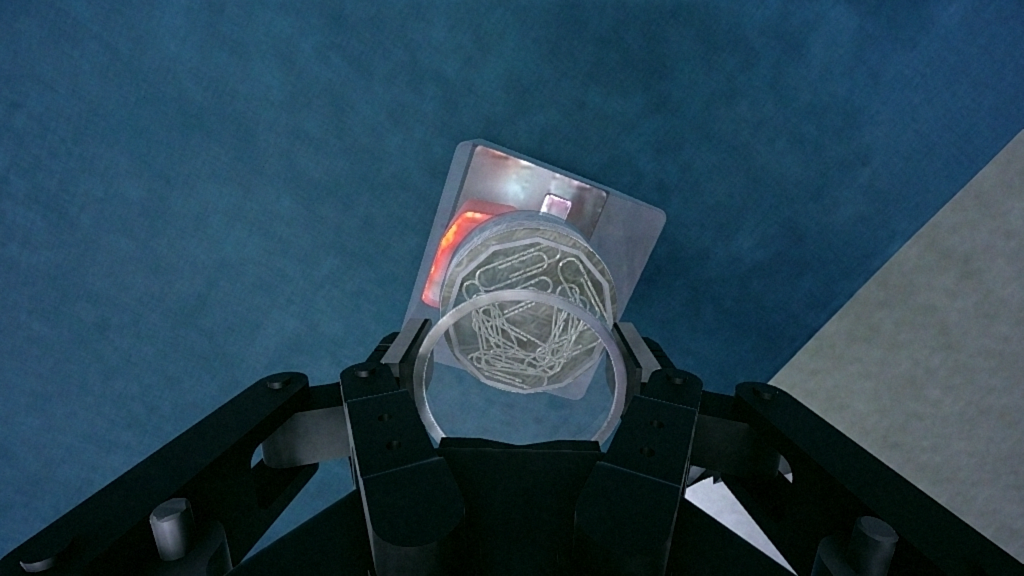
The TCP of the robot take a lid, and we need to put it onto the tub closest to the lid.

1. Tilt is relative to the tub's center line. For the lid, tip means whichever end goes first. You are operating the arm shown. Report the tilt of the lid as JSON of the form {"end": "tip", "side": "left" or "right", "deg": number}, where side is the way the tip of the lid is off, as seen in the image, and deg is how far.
{"end": "tip", "side": "right", "deg": 3}
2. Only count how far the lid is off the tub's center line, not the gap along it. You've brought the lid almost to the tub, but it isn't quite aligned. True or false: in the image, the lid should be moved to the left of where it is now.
False
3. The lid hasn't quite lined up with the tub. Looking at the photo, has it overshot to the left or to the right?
It has overshot to the left.
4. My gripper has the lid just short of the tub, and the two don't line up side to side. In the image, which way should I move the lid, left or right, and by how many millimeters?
Right, 5.7 mm
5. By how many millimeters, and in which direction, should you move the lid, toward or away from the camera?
11.7 mm toward the camera
